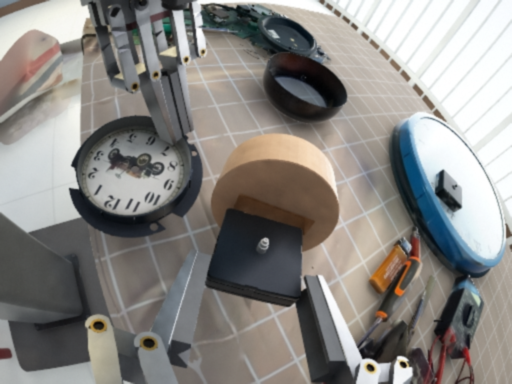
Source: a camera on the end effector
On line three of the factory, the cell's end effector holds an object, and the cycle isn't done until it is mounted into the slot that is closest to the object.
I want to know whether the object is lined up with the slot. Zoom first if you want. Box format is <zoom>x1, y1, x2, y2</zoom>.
<zoom>170, 170, 360, 360</zoom>
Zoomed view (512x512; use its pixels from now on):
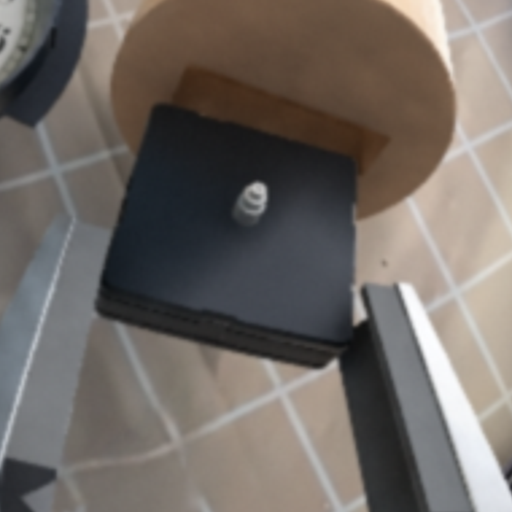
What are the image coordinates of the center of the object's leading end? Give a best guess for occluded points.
(250, 145)
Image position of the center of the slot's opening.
(280, 123)
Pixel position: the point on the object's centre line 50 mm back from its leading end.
(223, 311)
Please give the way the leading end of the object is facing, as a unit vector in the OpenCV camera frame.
[0.14, -0.65, 0.75]
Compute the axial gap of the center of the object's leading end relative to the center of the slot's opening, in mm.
6.9 mm
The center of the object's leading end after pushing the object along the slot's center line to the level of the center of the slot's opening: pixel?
(254, 127)
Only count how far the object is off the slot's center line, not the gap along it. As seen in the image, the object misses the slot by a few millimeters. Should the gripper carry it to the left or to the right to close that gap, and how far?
To the right, 6.9 mm
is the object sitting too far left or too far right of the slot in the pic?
too far left
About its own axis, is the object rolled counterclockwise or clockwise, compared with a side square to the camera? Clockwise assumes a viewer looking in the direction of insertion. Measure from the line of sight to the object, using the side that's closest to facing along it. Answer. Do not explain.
clockwise
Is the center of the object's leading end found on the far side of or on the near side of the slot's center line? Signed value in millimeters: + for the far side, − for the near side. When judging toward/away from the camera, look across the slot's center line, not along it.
3.2
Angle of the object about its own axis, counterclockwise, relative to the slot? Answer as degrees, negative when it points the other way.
4
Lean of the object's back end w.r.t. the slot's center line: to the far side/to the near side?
far side
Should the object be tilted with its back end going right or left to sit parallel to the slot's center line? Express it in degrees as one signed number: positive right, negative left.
-1
